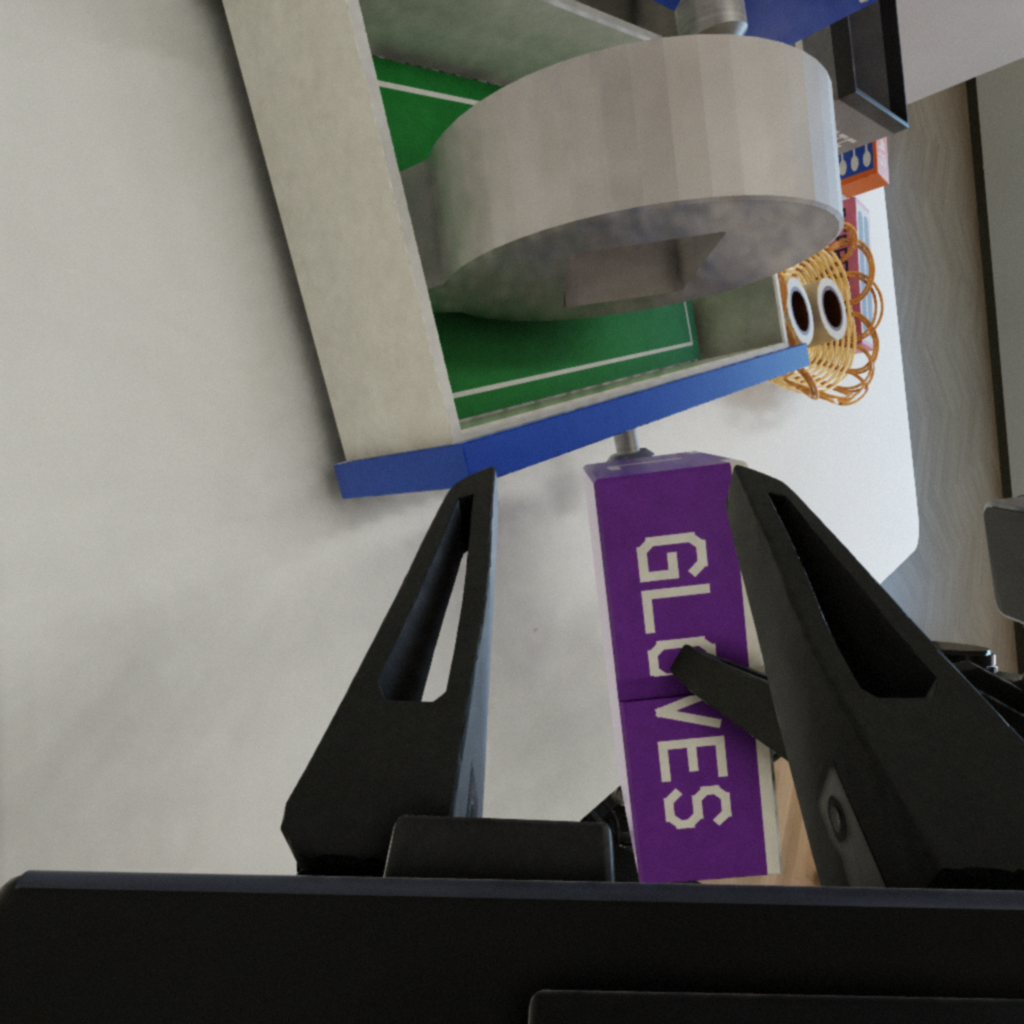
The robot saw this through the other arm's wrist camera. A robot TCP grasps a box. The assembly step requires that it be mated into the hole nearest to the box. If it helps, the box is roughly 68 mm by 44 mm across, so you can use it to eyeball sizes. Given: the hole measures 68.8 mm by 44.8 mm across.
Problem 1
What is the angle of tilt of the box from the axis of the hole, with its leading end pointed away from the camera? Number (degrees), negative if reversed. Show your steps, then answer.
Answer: If it were straight, the box would be seen about 91° from end-on
It's seen about 94° from end-on
Its back end leans 94 - 91 = 3° further from the camera, so its leading end points nearer to the camera
Answer: -3
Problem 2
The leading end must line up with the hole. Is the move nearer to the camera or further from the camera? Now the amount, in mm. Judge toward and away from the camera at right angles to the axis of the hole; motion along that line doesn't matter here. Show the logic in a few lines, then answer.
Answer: Leading end at (652, 463), hole at (632, 275)
Gap along the axis ≈ 62.1 mm
Pushed straight in, it lands at (631, 274)
Its miss has a component of 0.8 px nearer to the camera
Scale that way ≈ 0.74 px/mm
Offset = 0.8 / 0.74 = 1.1 mm
Answer: 1.1 mm further
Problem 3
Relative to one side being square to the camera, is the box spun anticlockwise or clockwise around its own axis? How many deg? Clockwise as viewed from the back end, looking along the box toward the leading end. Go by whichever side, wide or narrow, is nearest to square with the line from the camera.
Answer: 8 degrees clockwise
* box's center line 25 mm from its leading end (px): (660, 536)
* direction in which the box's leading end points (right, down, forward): [-0.13, -0.98, -0.12]
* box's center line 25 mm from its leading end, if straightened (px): (660, 536)
